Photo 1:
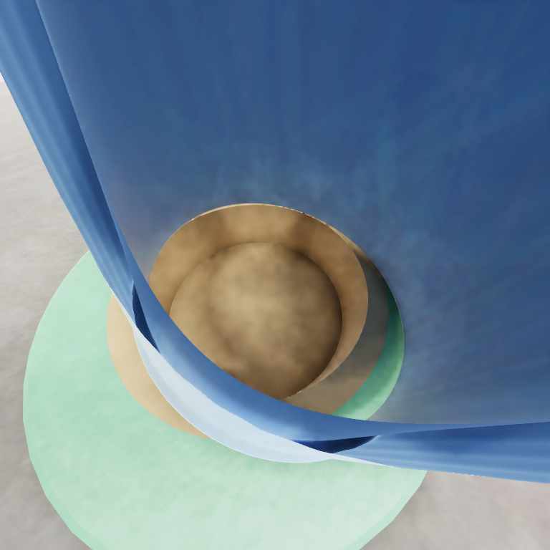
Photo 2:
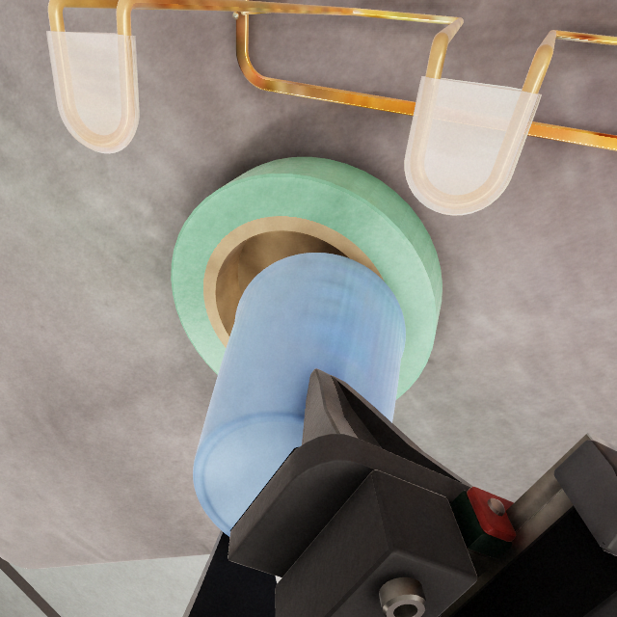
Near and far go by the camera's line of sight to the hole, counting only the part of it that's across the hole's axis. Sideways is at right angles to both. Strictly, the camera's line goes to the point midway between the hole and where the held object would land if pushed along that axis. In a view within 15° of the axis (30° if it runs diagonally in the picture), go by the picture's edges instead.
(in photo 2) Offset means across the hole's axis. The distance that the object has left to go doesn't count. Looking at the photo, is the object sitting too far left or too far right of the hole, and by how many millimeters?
Too far right, 16.4 mm
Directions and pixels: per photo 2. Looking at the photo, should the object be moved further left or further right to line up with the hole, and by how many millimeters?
Further left, 16.4 mm
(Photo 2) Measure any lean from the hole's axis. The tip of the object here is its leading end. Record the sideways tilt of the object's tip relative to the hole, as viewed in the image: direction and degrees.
Left, 6.6°
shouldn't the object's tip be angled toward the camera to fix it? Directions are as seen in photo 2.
yes
